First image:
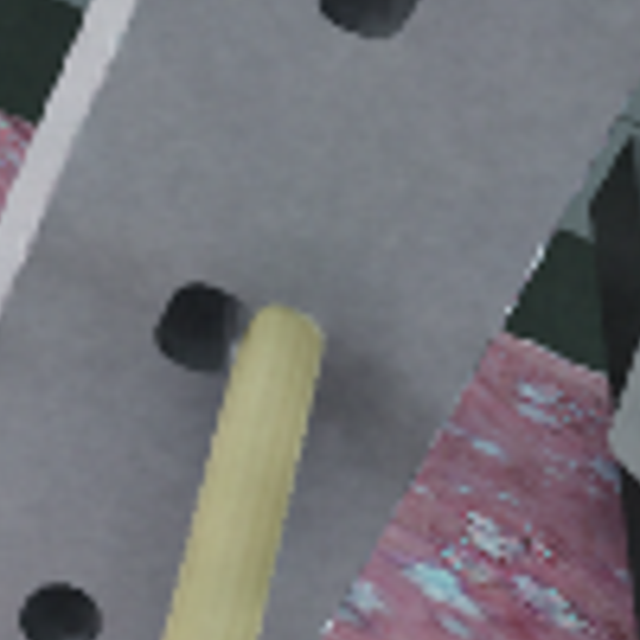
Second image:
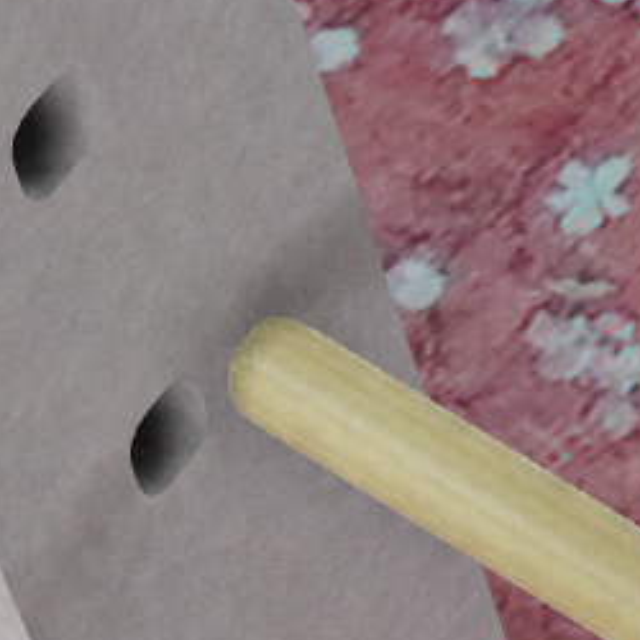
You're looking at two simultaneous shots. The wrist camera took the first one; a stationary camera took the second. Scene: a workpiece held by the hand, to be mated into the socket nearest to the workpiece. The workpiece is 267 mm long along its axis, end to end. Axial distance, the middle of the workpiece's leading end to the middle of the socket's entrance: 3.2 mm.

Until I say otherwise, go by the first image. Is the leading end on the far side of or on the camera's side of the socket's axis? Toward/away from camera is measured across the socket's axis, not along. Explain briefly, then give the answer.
The first image: leading end at [285, 327], socket at [203, 329]
The second image: leading end at [241, 350], socket at [169, 435]
Let g be the gap along the axis, d the offset away from the first image's camera, and s the offset to the right in the first image
s ≈ 7.1 mm
In the first image it looks -0.8 mm out along the axis: 0.4 g + 0.91 d - 0.03 s = -0.8
In the second image it looks 2.1 mm out along the axis: 0.86 g + 0.5 d + 0.06 s = 2.1
Solving: g = 3.1 mm, d = -2.0 mm
So: camera's side
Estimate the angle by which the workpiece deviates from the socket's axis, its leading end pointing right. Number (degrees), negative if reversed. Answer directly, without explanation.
5
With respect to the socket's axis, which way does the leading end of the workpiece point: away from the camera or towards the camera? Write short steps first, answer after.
If it were straight, the workpiece would be seen about 24° from end-on
It's seen about 38° from end-on
Its back end leans 38 - 24 = 14° away from the camera, so its leading end points towards the camera
So: towards
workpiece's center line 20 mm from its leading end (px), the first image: [248, 479]
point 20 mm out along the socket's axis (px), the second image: [406, 543]
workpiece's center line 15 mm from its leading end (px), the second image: [426, 463]
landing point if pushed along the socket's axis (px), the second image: [204, 334]
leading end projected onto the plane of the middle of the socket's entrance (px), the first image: [286, 312]
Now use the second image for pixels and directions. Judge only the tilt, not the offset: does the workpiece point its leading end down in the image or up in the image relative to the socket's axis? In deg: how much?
7° up
